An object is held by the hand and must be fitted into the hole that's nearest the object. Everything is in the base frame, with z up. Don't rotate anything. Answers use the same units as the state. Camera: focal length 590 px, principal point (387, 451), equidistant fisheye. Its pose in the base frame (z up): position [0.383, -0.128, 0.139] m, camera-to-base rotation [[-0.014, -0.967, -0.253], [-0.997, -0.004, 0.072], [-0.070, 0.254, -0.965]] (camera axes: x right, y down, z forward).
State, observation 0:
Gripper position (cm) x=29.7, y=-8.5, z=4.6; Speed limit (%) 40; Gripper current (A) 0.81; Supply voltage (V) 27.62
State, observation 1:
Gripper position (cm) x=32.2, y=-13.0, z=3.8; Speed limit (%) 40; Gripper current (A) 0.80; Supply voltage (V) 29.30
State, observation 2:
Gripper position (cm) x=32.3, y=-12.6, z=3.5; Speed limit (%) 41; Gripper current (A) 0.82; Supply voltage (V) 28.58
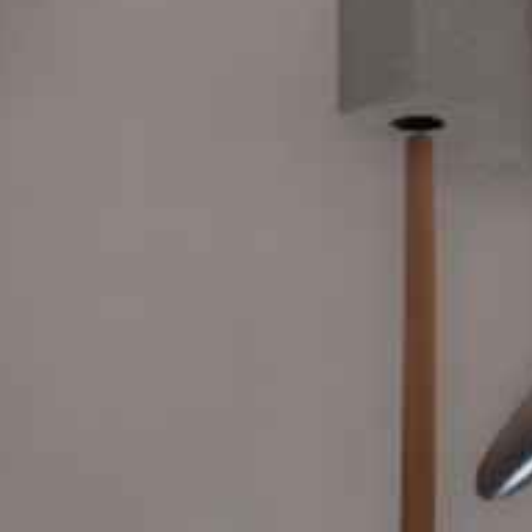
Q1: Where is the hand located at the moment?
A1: x=32.3, y=-12.6, z=3.5
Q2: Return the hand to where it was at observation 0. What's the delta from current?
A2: x=-2.6, y=4.1, z=1.1
